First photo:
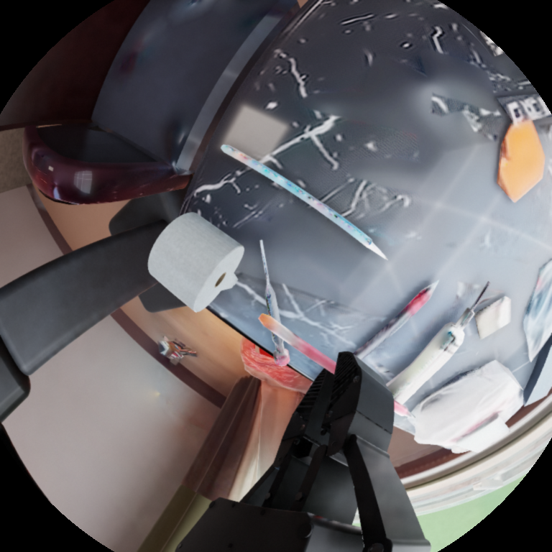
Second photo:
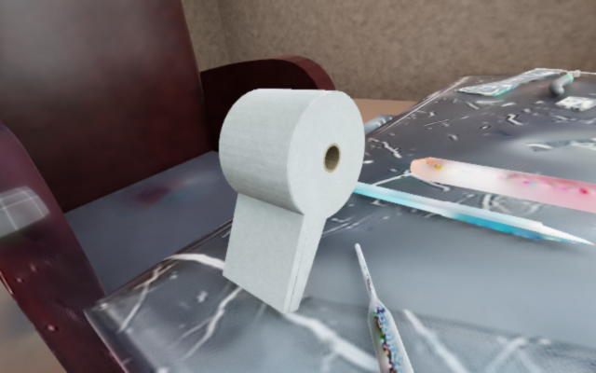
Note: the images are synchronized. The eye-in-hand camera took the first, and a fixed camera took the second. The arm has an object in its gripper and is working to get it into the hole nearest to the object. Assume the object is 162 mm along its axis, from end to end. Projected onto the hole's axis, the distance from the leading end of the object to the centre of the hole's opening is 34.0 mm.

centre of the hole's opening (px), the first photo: (220, 279)
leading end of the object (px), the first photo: (260, 315)
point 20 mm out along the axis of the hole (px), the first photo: (245, 298)
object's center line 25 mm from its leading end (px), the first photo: (292, 339)
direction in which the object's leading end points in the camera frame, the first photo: [-0.80, -0.60, 0.01]
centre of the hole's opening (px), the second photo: (332, 158)
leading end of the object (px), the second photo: (412, 166)
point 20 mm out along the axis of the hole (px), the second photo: (377, 166)
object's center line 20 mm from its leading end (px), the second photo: (479, 177)
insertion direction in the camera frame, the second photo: [-0.75, -0.21, 0.62]
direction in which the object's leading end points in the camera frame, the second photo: [-0.74, -0.21, 0.64]
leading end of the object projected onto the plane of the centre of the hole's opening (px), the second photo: (329, 151)
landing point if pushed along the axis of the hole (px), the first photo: (216, 284)

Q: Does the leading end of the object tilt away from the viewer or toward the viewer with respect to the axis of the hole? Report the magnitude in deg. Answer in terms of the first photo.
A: 0.5° toward

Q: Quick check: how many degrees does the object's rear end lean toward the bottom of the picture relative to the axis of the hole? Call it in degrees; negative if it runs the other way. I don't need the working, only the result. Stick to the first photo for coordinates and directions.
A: 1.4

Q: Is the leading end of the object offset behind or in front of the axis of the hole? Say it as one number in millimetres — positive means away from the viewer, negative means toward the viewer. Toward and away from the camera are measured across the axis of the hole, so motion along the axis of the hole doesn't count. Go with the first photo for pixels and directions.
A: -1.7

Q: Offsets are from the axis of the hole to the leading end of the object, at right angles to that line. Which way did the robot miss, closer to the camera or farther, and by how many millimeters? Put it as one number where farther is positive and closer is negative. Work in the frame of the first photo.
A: -1.7 mm

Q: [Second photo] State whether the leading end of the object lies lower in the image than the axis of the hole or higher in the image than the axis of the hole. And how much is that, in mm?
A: 2.4 mm higher

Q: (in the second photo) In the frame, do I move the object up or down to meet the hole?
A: down
